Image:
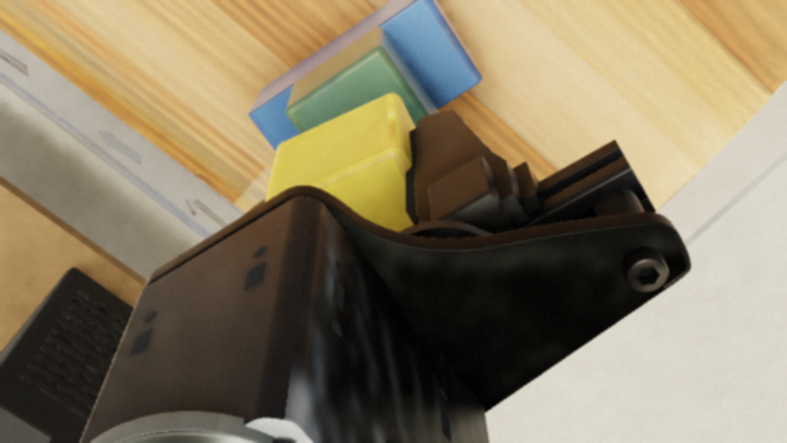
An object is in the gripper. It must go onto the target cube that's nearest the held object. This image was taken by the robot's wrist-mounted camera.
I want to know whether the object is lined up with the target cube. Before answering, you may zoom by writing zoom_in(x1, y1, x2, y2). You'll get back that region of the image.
zoom_in(140, 0, 520, 380)
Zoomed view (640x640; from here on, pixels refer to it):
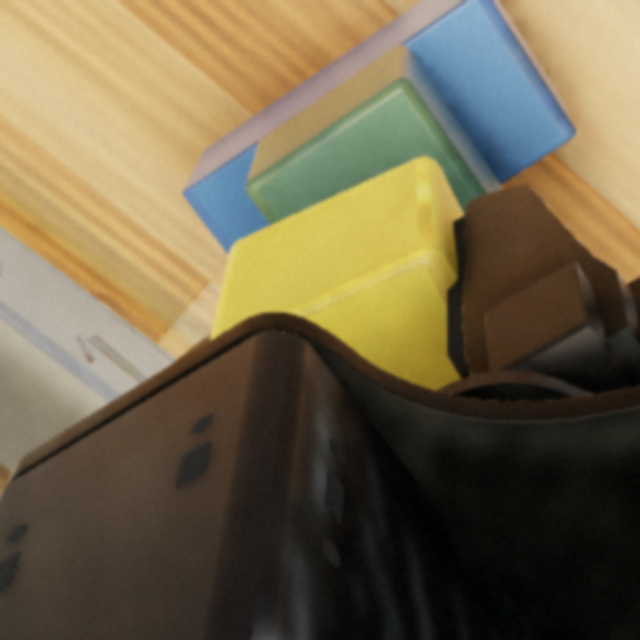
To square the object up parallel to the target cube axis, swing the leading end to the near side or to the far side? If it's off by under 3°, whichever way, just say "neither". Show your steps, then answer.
If it were straight, the object would be seen about 19° from end-on
It's seen about 27° from end-on
Its back end leans 27 - 19 = 8° to the far side, so its leading end points to the near side
So: far side
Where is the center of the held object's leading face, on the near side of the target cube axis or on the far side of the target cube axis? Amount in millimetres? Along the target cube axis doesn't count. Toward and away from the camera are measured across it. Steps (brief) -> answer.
Leading end at (380, 292), target cube at (382, 216)
Gap along the axis ≈ 27.3 mm
Pushed straight on, it lands at (380, 231)
Its miss has a component of 15.1 px to the far side
Scale that way ≈ 6.54 px/mm
Offset = 15.1 / 6.54 = 2.3 mm
So: 2.3 mm to the far side
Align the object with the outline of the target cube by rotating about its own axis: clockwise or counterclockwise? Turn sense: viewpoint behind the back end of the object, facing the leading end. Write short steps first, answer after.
Across its leading end, its midline runs from (279, 336) to (483, 246)
Matched to the target cube, that would run from (288, 348) to (475, 233)
So it's rolled about 8° clockwise
So: counterclockwise
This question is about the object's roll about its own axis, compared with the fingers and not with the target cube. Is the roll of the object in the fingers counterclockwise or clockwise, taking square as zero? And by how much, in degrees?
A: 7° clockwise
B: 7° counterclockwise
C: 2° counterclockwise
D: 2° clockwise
A
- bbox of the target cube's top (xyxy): [240, 75, 521, 348]
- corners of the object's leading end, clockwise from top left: (223, 243), (432, 147), (530, 339), (332, 423)
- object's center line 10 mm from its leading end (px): (379, 328)
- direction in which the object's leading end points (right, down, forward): [-0.02, -0.50, 0.87]
